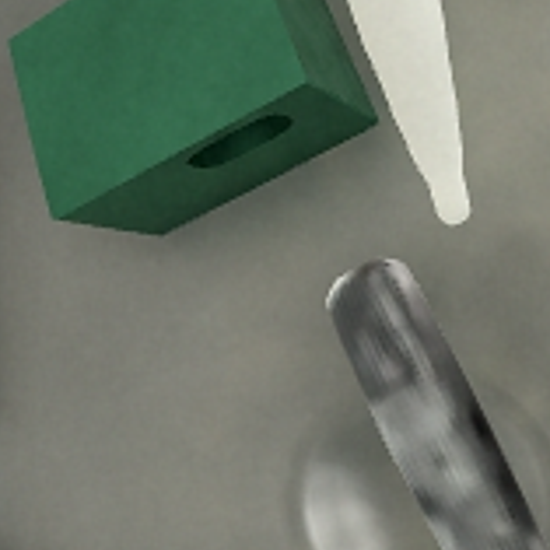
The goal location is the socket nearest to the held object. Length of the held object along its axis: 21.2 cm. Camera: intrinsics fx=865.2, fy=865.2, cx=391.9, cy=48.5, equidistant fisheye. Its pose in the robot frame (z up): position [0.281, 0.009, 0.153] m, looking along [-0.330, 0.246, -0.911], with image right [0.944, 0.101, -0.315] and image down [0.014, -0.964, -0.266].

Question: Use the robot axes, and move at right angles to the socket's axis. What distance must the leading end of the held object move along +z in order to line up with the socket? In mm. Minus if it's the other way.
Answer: 0.3

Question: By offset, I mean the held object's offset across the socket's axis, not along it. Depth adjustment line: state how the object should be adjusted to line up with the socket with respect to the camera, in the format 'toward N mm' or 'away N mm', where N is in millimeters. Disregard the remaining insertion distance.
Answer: away 3.8 mm

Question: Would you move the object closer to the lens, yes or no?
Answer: No
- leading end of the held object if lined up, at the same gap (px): (299, 297)

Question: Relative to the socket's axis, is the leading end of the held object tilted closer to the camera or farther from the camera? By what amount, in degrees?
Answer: 7° farther

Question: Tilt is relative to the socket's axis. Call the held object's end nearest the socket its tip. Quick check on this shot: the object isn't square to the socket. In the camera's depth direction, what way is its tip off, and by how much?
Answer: Away from the camera, 7°

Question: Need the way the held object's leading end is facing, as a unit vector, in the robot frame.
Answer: [-0.56, 0.82, -0.10]
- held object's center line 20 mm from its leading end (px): (409, 375)

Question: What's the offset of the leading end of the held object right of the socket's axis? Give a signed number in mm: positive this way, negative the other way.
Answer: 11.2

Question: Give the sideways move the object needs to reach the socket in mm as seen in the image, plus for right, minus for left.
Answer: -11.2 mm
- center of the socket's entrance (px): (240, 142)

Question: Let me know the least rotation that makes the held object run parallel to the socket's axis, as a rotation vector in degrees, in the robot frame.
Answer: [5, 3, -4]
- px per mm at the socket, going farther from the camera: 1.9
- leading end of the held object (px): (359, 270)
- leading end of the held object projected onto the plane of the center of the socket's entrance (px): (295, 113)
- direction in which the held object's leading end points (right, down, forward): [-0.42, -0.77, 0.48]

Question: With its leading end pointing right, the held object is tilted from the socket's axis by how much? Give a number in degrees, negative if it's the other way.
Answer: -2
